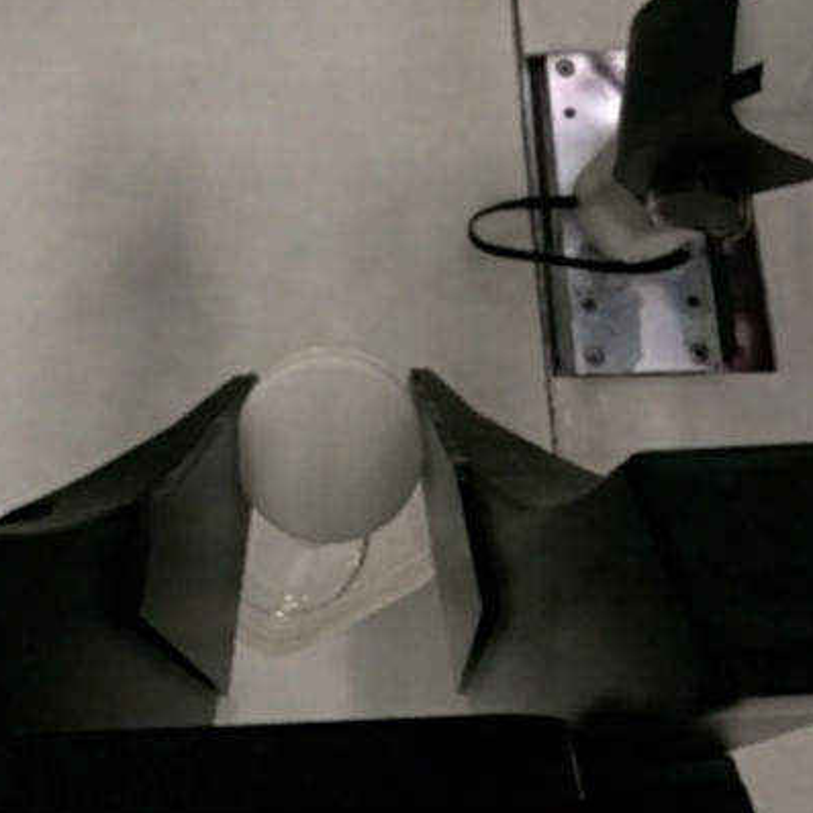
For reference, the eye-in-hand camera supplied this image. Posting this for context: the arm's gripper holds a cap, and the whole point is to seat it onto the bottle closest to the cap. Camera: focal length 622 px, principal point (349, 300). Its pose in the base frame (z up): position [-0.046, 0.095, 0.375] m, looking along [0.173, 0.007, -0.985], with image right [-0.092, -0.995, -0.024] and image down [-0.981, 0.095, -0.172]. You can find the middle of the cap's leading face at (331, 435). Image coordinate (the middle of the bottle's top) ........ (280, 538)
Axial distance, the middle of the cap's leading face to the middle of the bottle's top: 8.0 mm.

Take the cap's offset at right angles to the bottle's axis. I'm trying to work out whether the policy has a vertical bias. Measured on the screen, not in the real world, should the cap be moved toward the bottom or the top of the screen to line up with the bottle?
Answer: Bottom
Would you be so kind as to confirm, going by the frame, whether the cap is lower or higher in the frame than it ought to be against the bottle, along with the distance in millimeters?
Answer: Higher, 23.1 mm
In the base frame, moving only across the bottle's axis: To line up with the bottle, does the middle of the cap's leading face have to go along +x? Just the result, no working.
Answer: no
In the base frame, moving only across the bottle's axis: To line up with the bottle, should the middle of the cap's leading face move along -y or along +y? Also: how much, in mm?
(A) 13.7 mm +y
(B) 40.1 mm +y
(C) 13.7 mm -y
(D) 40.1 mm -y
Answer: A
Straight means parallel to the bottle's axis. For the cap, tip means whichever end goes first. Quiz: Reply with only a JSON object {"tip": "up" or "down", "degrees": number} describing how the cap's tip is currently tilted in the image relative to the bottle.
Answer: {"tip": "up", "degrees": 11}
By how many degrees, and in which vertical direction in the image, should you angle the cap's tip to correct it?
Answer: 11° down
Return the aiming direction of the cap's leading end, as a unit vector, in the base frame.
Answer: [0.19, -0.01, -0.98]
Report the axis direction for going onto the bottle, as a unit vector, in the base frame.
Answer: [0.00, 0.00, -1.00]
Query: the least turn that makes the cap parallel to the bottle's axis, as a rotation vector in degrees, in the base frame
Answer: [0, 11, 0]
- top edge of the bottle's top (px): (282, 458)
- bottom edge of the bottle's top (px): (279, 621)
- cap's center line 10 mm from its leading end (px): (328, 446)
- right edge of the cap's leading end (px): (420, 435)
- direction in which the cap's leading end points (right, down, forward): [0.01, -0.02, 1.00]
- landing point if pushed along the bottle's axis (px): (332, 433)
